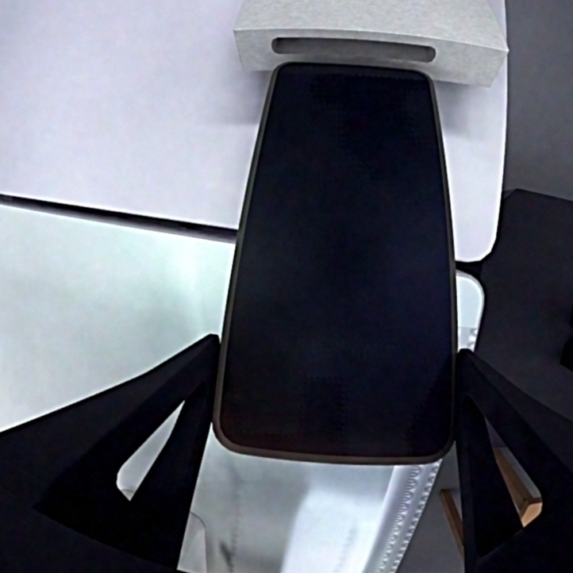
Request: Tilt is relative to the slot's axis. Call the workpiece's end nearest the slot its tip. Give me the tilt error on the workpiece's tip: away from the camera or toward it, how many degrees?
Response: Away from the camera, 3°

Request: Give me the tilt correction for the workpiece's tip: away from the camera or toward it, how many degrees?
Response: Toward the camera, 3°

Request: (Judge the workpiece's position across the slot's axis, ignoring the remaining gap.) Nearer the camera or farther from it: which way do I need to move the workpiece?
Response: Nearer the camera.
